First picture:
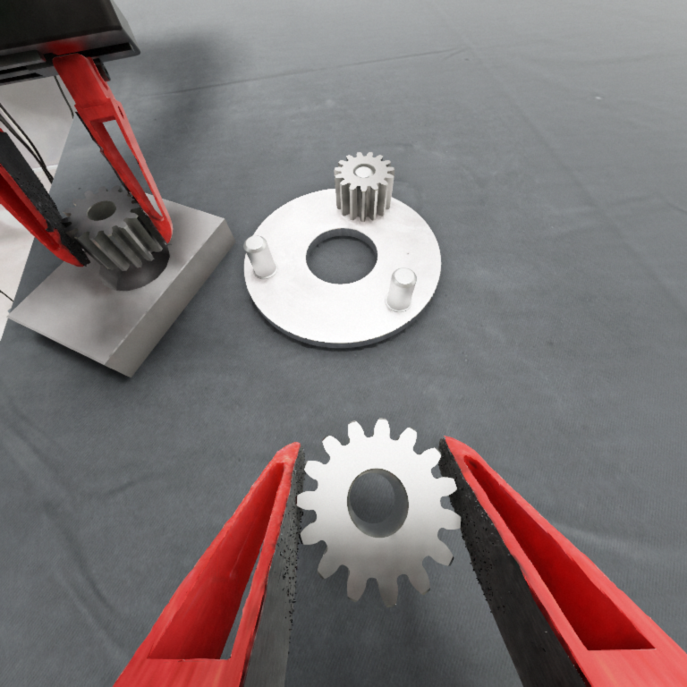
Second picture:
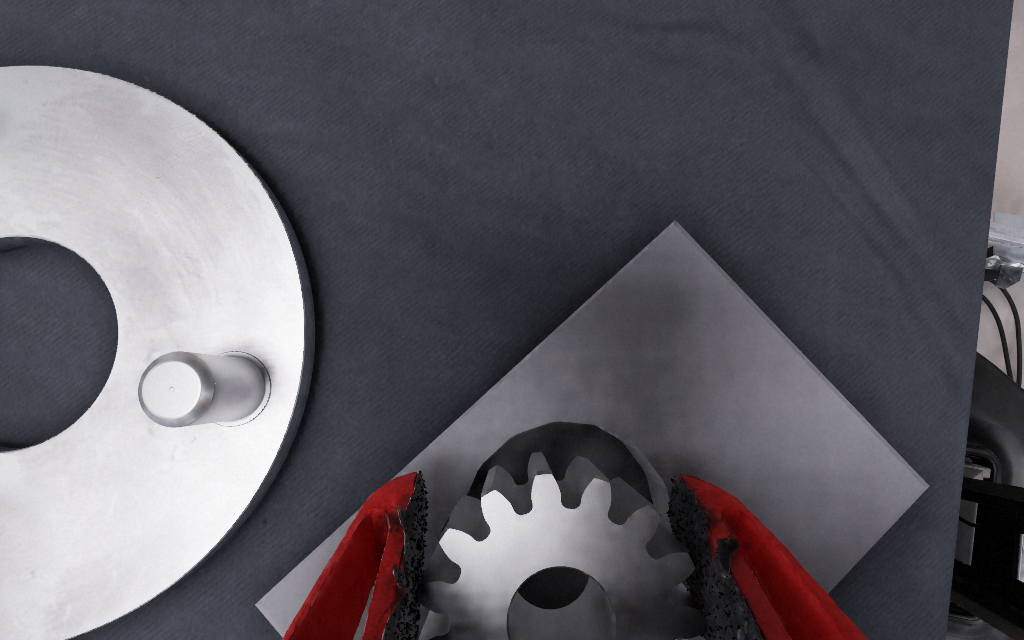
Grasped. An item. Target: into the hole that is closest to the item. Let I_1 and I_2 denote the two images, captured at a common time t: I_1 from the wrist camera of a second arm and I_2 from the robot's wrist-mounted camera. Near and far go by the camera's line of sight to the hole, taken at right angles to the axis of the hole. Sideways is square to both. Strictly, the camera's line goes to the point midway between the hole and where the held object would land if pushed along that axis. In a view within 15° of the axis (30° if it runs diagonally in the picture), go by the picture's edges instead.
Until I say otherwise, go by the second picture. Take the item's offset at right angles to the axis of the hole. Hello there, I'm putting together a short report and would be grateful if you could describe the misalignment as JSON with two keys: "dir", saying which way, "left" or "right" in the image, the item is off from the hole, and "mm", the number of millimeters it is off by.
{"dir": "left", "mm": 6}
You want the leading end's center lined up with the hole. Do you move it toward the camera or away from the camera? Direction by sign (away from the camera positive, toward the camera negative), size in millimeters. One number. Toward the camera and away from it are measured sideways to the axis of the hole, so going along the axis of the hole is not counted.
-2
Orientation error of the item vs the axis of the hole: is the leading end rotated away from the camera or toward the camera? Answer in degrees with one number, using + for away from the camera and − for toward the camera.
1.5
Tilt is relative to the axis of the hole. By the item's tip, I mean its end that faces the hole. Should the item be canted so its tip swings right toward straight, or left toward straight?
Left
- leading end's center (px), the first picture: (131, 244)
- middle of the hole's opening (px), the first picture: (134, 262)
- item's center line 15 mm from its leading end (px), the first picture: (114, 226)
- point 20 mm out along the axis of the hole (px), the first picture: (112, 239)
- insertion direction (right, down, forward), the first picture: [0.04, 0.43, 0.90]
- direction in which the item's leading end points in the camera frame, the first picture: [-0.01, 0.43, 0.90]
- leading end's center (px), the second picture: (550, 566)
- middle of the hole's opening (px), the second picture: (568, 531)
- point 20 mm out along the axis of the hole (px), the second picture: (584, 562)
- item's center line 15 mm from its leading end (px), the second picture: (555, 595)
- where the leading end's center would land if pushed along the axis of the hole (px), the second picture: (544, 550)
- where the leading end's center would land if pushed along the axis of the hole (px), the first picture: (141, 255)
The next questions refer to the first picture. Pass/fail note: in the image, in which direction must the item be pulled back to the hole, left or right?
Left
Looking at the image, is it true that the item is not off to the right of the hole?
No
